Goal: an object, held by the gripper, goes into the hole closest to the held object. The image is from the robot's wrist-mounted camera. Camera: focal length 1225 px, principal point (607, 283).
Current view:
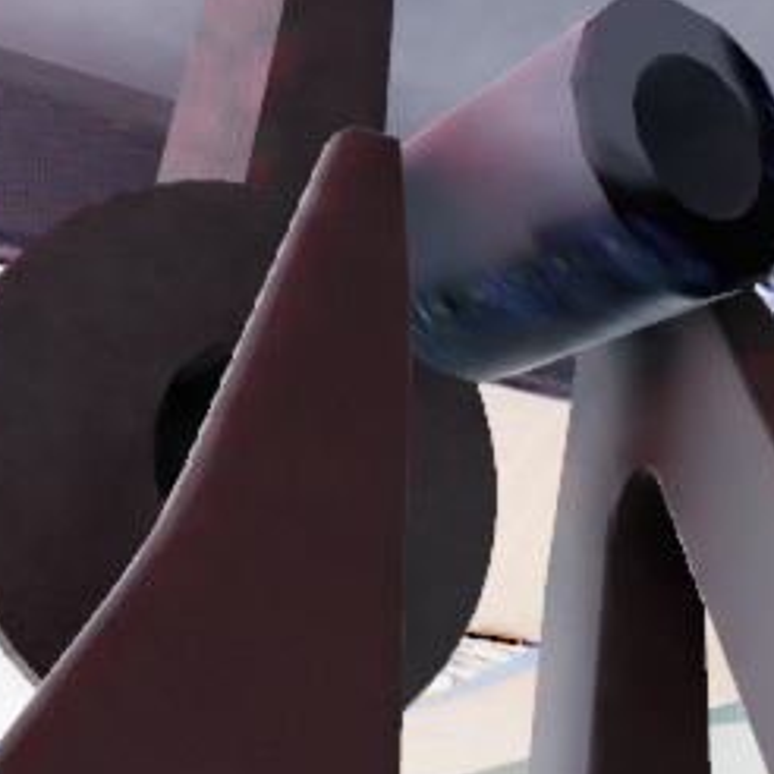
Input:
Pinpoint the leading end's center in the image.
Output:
(461, 260)
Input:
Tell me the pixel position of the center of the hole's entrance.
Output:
(267, 454)
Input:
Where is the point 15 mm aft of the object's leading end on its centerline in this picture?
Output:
(612, 177)
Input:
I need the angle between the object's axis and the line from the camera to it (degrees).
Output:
39
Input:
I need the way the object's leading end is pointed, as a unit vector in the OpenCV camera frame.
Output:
[-0.64, 0.29, 0.72]
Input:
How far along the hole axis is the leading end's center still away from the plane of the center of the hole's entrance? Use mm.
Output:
31.1 mm
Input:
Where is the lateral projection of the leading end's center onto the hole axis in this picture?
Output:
(509, 343)
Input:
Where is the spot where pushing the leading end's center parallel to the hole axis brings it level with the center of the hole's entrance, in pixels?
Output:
(227, 389)
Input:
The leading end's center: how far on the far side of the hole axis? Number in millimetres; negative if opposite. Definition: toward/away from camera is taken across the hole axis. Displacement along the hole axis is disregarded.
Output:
-0.4
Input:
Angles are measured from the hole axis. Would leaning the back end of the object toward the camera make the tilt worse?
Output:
Yes
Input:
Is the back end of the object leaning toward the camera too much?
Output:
Yes
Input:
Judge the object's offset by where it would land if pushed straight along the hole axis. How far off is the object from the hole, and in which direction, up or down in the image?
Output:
6.1 mm up
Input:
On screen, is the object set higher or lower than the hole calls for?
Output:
higher
